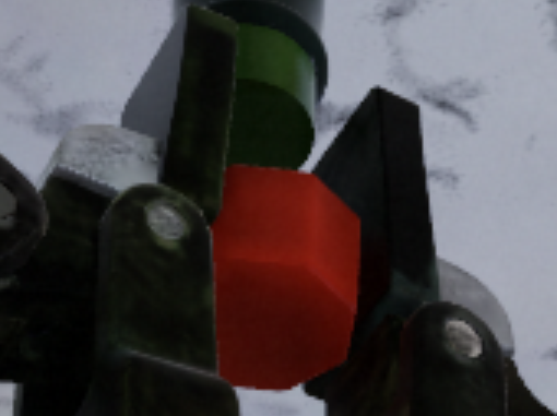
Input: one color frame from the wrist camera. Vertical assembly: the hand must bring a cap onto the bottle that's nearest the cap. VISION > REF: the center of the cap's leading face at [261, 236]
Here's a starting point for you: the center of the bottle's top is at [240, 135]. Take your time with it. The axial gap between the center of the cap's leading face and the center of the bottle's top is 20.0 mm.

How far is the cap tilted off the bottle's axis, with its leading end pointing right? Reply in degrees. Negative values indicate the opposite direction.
1

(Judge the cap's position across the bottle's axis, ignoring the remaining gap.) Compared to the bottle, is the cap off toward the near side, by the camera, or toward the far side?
Toward the near side, 1.8 mm.

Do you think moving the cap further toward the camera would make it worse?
Yes
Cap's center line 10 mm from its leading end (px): [258, 299]
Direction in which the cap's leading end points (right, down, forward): [0.03, -0.53, 0.84]
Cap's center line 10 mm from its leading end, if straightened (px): [259, 299]
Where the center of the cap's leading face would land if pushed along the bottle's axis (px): [265, 126]
